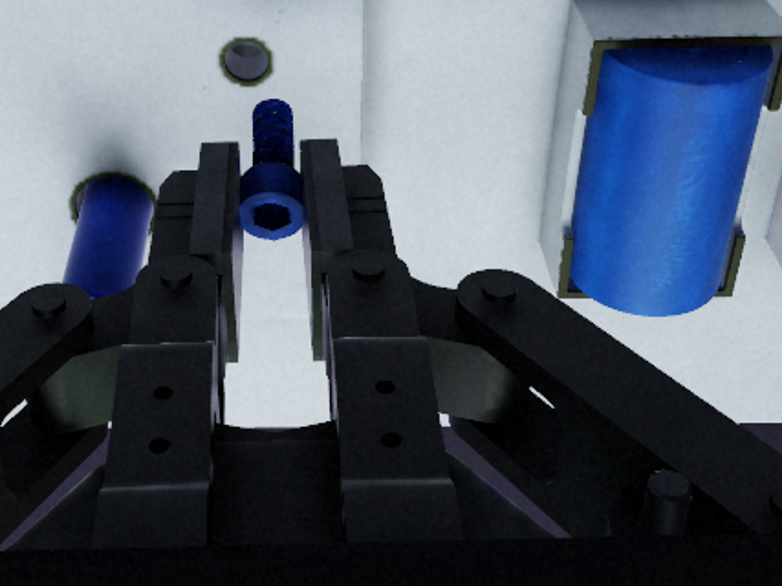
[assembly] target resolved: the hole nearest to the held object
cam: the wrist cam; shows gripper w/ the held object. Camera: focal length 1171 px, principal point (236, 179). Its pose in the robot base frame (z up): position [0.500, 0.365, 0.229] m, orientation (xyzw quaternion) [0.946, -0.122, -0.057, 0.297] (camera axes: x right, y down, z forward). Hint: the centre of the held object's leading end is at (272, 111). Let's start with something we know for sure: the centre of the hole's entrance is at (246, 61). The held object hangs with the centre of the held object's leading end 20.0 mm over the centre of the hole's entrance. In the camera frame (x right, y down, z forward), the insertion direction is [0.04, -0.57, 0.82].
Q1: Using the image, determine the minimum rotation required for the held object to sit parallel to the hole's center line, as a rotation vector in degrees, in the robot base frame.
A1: [-9, 2, 0]
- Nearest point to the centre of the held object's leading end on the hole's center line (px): (243, 112)
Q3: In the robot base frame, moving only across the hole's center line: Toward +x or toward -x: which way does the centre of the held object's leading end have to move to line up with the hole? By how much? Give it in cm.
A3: 0.5 cm -x
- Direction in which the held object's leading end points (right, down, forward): [0.03, -0.70, 0.71]
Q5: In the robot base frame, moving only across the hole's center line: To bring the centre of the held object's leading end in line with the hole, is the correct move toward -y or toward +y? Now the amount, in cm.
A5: 0.1 cm +y
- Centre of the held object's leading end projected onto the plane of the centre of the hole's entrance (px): (273, 61)
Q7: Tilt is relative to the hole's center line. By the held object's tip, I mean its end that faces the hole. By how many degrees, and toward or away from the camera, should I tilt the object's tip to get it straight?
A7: 10 degrees, away from the camera.
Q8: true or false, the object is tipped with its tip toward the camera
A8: true
